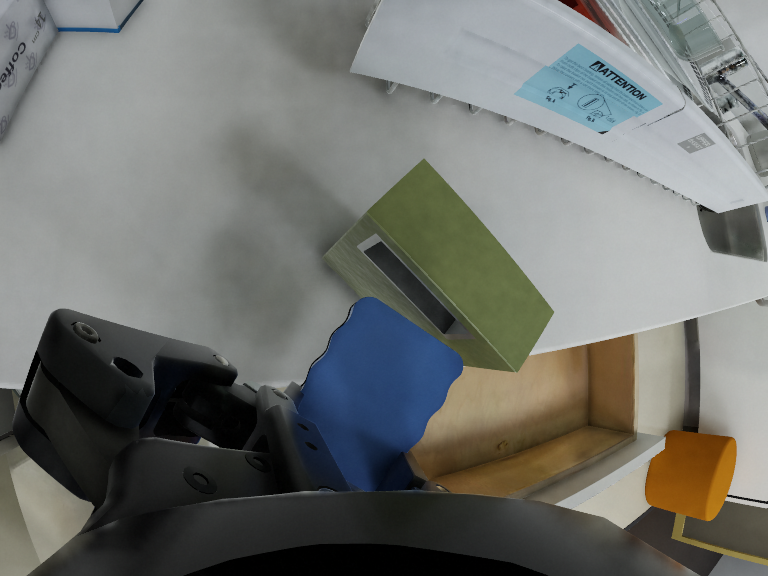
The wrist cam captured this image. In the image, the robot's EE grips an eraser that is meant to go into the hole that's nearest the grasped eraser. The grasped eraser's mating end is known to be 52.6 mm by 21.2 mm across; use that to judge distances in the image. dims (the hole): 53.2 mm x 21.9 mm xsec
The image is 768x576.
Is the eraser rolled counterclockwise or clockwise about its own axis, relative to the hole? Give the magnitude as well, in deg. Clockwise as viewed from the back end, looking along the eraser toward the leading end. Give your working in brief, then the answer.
Across its leading end, its midline runs from (367, 295) to (456, 355)
Matched to the hole, that would run from (369, 294) to (452, 354)
So it's rolled about 9° counterclockwise
Final answer: counterclockwise, 9°
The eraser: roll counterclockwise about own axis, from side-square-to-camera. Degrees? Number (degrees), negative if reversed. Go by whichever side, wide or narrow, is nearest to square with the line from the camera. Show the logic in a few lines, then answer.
Across its leading end, its midline runs from (367, 295) to (456, 355)
Square to the camera, that would run from (367, 297) to (459, 355)
So it's rolled about 10° clockwise
Final answer: -10
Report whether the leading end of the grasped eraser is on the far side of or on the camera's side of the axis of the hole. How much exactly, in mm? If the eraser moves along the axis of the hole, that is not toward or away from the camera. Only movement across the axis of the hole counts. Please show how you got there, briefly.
Leading end at (413, 326), hole at (415, 291)
Gap along the axis ≈ 10.5 mm
Pushed straight in, it lands at (427, 308)
Its miss has a component of 4.5 px away from the camera
Scale that way ≈ 0.85 px/mm
Offset = 4.5 / 0.85 = 5.3 mm
Final answer: far side, 5.3 mm
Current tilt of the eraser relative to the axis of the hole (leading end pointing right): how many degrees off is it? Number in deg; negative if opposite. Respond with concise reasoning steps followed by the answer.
Leading end at (413, 326)
50 mm back along its center line: (347, 425)
If it were straight, that would be at (334, 418)
The difference has a component of 15.8 px right
At about 2.47 px/mm, that's 15.8 / 2.47 = 6.4 mm
Its back end leans asin(6.4 / 50) = 7° that way, so its leading end points left
Final answer: -7
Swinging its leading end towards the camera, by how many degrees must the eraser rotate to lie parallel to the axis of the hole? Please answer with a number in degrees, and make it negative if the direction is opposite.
-8
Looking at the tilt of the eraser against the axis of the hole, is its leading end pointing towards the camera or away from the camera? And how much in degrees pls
towards, 8°
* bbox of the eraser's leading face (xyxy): [364, 292, 465, 356]
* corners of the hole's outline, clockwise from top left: (363, 251), (380, 239), (469, 334), (443, 334)
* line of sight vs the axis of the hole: 69°
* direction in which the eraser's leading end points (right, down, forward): [0.54, -0.81, 0.20]
